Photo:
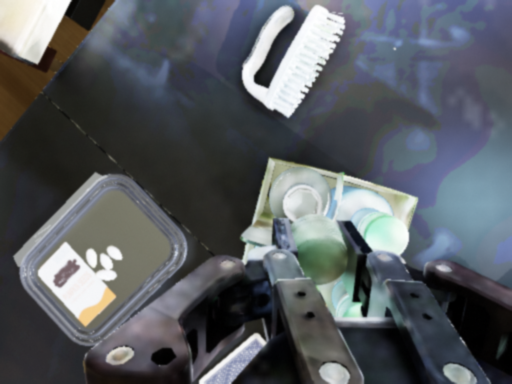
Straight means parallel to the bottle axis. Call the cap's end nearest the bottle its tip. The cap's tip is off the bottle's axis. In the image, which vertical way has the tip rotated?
Up
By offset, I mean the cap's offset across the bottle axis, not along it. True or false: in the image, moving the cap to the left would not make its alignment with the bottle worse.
True
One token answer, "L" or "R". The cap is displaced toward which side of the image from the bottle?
R
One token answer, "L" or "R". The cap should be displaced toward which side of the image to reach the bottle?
L
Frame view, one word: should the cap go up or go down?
up
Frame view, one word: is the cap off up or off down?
down
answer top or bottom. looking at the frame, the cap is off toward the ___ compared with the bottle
bottom
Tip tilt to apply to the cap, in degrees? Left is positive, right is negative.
-6°
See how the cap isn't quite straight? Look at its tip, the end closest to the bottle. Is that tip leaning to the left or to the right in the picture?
Left
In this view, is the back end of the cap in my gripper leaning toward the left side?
No
